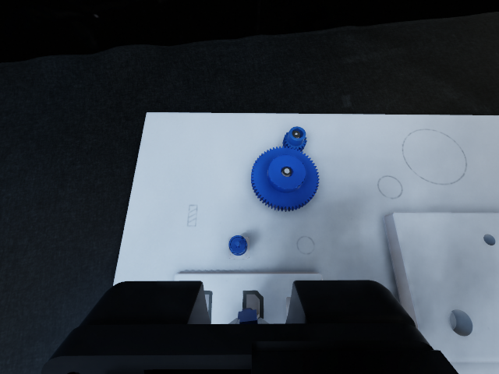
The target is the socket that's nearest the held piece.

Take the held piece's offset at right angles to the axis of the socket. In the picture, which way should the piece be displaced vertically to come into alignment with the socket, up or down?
Up

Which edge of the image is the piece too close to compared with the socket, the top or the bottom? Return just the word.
bottom

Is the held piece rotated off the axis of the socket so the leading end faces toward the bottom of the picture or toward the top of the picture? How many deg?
Unclear from this view: somewhere between 33° up and 3° down. I'd look again from closer, or from another side.

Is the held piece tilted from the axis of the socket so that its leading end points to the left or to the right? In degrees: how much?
Can't tell exactly from this view: somewhere between 9° left and 32° right. I'd look again from closer, or from another side.

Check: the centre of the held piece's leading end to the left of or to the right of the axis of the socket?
left

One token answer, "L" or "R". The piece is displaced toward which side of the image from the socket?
L
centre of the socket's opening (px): [253, 308]
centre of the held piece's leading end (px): [249, 320]
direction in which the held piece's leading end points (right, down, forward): [0.00, 0.14, 0.99]
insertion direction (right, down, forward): [-0.01, 0.35, 0.94]

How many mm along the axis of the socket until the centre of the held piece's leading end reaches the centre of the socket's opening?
Can't tell exactly from nearly end-on: probably 0 to 16 mm. A look from the side would settle it.
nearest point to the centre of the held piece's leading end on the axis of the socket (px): [253, 310]
